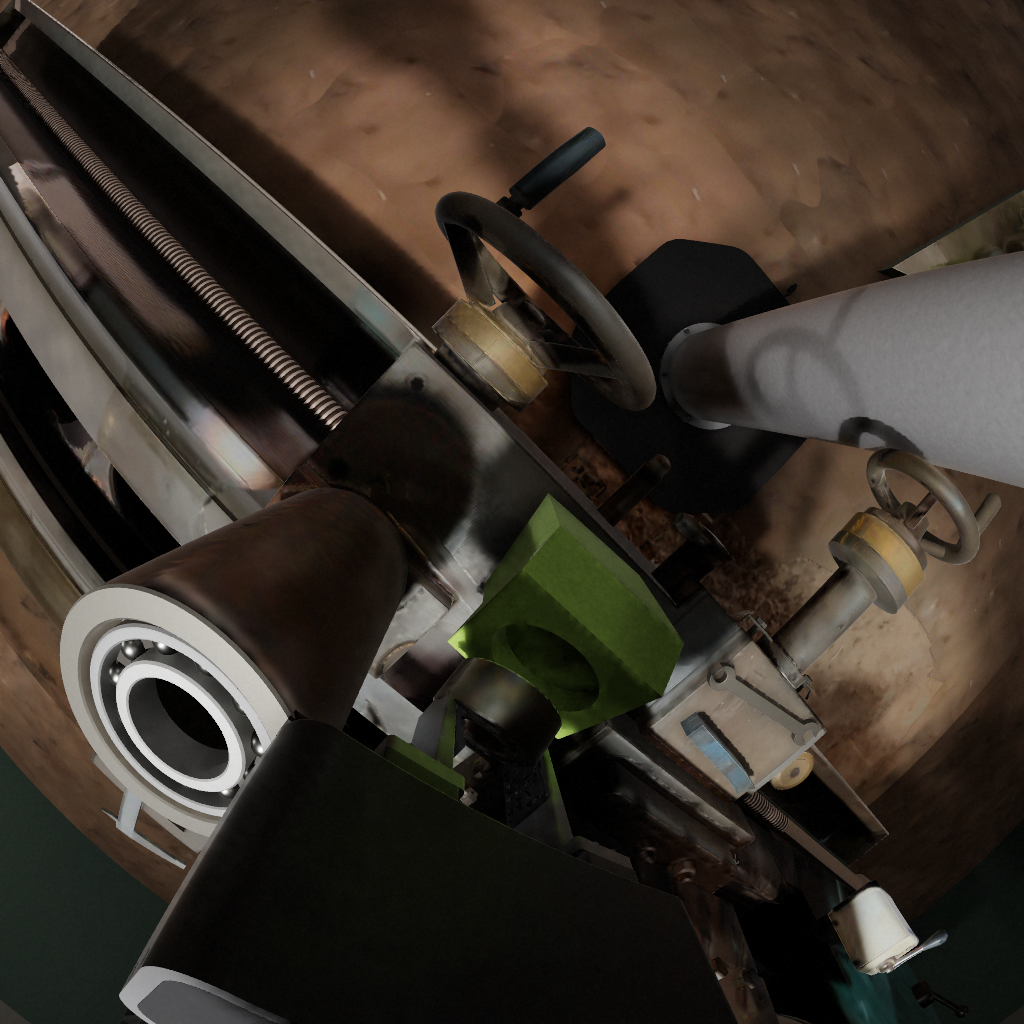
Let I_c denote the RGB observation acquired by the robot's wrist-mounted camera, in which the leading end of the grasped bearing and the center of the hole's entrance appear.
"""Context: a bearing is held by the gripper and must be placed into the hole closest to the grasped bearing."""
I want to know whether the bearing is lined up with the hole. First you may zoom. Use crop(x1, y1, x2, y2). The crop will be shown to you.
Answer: crop(380, 510, 640, 770)
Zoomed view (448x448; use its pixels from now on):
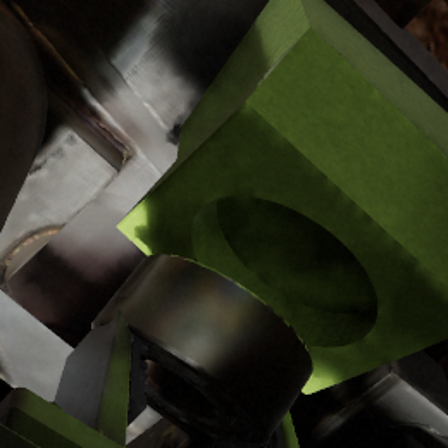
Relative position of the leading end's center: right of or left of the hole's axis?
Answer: Left
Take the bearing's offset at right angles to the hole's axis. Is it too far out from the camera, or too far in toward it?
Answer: Too far in toward the camera, 3.6 mm.
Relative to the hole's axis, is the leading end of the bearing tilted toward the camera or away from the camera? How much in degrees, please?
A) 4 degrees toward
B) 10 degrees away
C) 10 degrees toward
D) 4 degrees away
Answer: C
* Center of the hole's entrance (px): [280, 276]
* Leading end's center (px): [225, 319]
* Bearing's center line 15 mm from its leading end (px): [191, 366]
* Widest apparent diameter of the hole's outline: 209 px
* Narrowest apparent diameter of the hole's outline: 117 px
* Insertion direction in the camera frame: [0.51, -0.49, 0.71]
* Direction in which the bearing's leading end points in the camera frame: [0.54, -0.60, 0.59]
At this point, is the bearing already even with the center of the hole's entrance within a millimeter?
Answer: No
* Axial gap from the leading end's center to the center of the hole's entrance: 22.2 mm
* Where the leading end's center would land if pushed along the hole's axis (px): [269, 259]
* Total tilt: 10 degrees
